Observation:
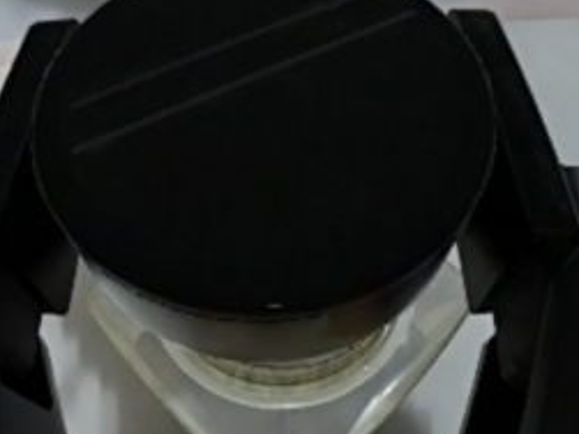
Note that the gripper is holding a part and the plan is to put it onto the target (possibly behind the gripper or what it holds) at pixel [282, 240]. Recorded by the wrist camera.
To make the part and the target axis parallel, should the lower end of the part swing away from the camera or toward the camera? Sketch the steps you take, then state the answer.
If it were straight, the part would be seen about 31° from end-on
It's seen about 34° from end-on
Its back end leans 34 - 31 = 3° away from the camera, so its lower end points toward the camera
Final answer: Away

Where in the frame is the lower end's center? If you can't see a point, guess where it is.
x=265, y=172

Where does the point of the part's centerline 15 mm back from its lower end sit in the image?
x=262, y=101

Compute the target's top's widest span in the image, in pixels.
271 px

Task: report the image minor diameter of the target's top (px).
246 px

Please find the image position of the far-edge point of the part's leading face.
x=262, y=41

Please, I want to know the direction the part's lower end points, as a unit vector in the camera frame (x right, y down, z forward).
[0.10, 0.64, 0.76]

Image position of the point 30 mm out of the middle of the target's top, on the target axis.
x=281, y=147

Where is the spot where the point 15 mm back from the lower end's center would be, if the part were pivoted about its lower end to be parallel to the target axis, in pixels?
x=261, y=106
